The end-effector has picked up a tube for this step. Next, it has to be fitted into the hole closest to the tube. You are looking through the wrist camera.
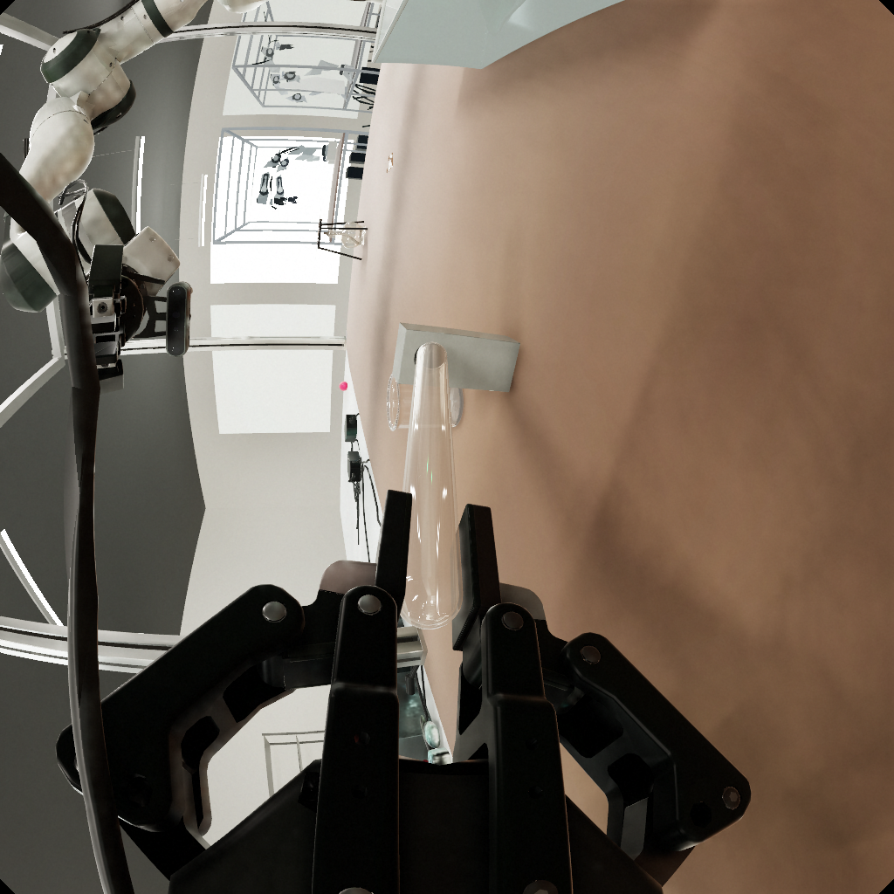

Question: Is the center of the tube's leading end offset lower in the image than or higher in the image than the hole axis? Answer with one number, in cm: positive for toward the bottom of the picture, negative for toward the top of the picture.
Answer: -0.20

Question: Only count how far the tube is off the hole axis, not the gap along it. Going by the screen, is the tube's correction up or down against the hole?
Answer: The correction is down on the screen.

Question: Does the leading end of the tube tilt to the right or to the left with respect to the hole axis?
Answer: Right

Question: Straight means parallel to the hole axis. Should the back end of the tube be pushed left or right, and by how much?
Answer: Right, 15.3°

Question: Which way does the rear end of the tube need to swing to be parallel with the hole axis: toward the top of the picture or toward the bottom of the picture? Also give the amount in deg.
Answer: 4.3 deg up
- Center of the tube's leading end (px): (431, 356)
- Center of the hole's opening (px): (429, 358)
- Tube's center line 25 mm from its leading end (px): (431, 372)
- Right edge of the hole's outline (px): (445, 356)
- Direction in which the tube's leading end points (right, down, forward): [-0.02, -0.54, 0.84]
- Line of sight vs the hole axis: 21.7 deg
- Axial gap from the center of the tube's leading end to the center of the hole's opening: 0.27 cm
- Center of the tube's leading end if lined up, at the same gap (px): (430, 359)
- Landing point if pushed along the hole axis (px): (430, 354)
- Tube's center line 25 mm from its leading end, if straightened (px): (443, 368)
